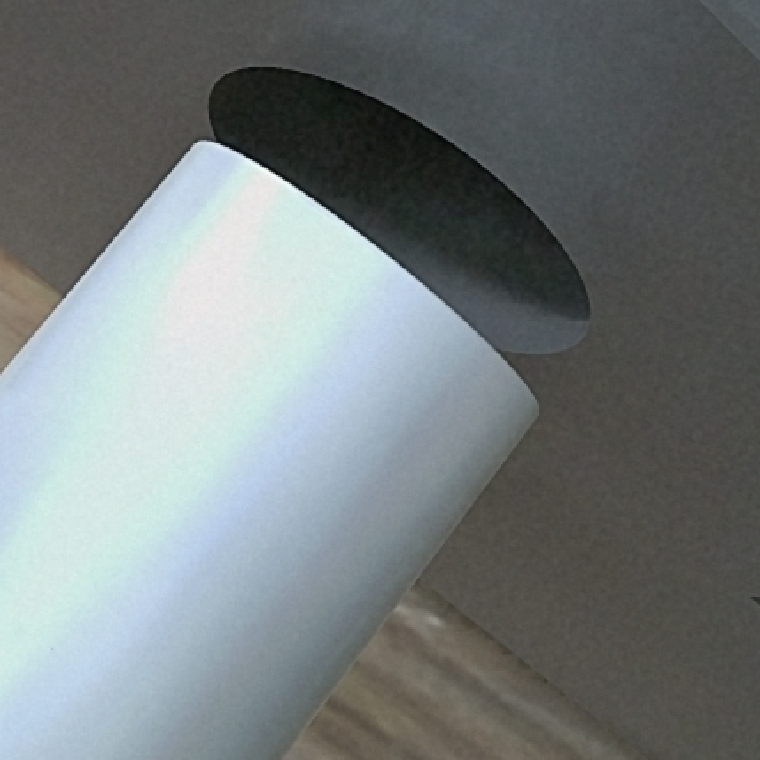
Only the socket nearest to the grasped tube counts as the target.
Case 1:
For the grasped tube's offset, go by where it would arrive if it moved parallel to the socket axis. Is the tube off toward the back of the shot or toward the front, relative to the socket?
Toward the front
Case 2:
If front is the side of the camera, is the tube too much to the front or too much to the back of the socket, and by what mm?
Too much to the front, 2.1 mm.
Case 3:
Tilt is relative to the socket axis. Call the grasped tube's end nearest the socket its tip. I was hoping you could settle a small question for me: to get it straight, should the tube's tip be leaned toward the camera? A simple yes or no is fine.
No
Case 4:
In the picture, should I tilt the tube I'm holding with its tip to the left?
Yes
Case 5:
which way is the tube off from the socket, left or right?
right
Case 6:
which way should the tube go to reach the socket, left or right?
left
